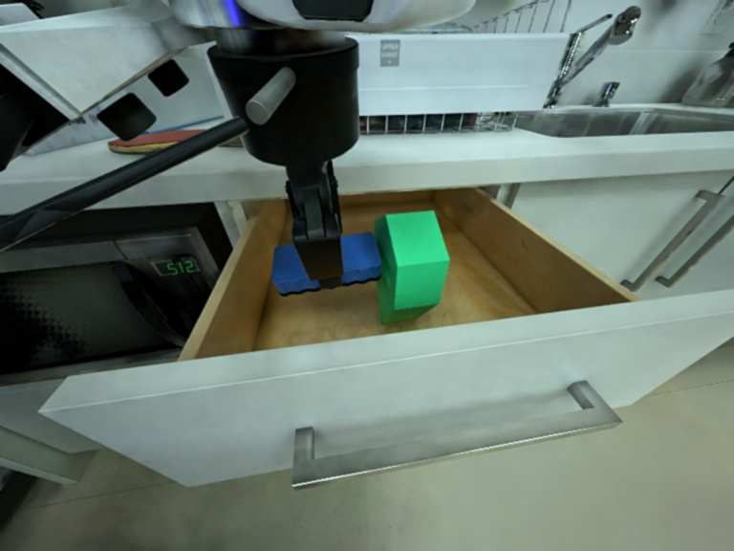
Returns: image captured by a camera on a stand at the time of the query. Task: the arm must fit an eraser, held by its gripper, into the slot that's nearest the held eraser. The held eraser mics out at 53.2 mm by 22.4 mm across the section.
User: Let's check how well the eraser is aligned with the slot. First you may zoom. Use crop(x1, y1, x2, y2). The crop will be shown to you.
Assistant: crop(220, 150, 430, 360)
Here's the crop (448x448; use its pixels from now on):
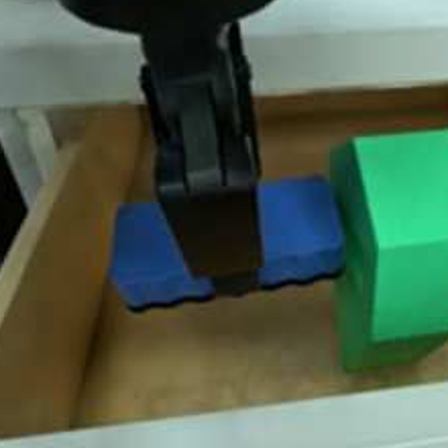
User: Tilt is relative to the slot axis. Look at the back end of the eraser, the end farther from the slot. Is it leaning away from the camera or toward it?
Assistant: Away
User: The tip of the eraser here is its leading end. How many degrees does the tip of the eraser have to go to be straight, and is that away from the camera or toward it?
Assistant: 3°, away from the camera
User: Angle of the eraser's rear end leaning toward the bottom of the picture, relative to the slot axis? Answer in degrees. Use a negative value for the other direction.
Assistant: +3
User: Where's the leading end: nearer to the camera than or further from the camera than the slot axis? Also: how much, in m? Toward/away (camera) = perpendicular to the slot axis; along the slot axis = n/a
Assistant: Unclear from this view: somewhere between 0.000 m and 0.020 m further. I'd look again from closer, or from another side.
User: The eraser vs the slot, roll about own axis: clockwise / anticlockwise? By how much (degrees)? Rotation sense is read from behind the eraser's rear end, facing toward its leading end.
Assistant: 12° clockwise
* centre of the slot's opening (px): (348, 238)
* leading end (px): (337, 223)
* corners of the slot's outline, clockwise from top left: (336, 189), (364, 251), (361, 293), (335, 228)
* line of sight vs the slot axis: 78°
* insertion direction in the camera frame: [0.98, -0.12, 0.14]
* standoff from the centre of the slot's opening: 0.003 m
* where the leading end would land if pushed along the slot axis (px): (343, 222)
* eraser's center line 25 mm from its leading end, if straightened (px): (287, 228)
